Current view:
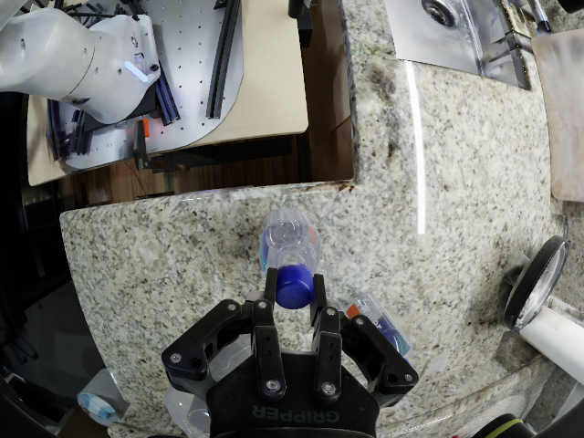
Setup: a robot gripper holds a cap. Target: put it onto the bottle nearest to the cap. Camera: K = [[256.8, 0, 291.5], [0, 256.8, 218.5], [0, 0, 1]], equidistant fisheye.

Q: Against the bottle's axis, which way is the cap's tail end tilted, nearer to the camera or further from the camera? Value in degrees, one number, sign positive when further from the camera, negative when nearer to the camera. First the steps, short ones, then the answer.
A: If it were straight, the cap would be seen about 22° from end-on
It's seen about 38° from end-on
Its tail end leans 38 - 22 = 16° further from the camera, so its leading end points nearer to the camera
Final answer: 16

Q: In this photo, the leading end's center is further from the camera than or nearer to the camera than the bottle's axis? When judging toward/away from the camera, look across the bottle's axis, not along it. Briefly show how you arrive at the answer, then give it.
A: Leading end at x=293, y=277, bottle at x=292, y=269
Gap along the axis ≈ 12.7 mm
Pushed straight on, it lands at x=292, y=271
Its miss has a component of 2.3 px further from the camera
Scale that way ≈ 1.11 px/mm
Offset = 2.3 / 1.11 = 2.1 mm
Final answer: further

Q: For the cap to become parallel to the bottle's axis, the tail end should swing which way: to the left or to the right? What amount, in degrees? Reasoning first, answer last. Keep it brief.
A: Leading end at x=293, y=277
20 mm back along its center line: x=293, y=294
If it were straight, that would be at x=294, y=288
The difference has a component of 2.3 px to the left
At about 1.38 px/mm, that's 2.3 / 1.38 = 1.7 mm
Its tail end leans asin(1.7 / 20) = 5° that way, so its leading end points to the right
Final answer: right, 5°
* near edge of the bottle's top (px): x=290, y=255
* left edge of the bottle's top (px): x=277, y=271
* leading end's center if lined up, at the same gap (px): x=293, y=275
